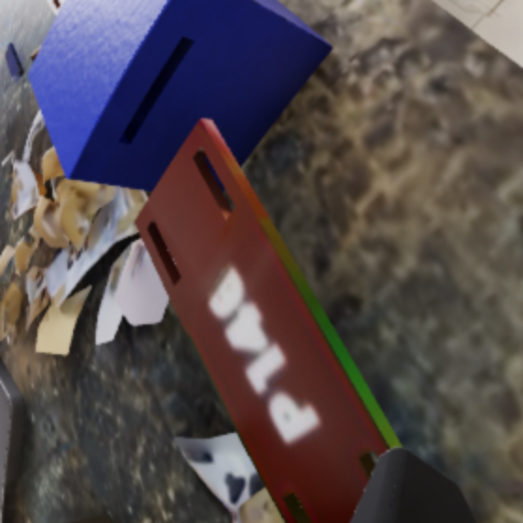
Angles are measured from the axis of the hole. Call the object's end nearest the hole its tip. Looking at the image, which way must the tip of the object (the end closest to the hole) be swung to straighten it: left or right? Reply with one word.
left
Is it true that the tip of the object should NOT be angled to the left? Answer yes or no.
no
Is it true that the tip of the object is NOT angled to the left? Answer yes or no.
yes
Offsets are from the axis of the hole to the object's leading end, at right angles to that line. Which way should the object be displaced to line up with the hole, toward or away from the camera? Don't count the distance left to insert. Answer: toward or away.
away
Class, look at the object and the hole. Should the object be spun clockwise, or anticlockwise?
clockwise
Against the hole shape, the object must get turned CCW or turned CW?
CW
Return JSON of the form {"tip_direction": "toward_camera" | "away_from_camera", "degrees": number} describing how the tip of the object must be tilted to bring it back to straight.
{"tip_direction": "away_from_camera", "degrees": 7.8}
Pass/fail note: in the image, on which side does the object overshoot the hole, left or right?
Left
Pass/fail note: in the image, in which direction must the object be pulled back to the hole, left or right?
Right
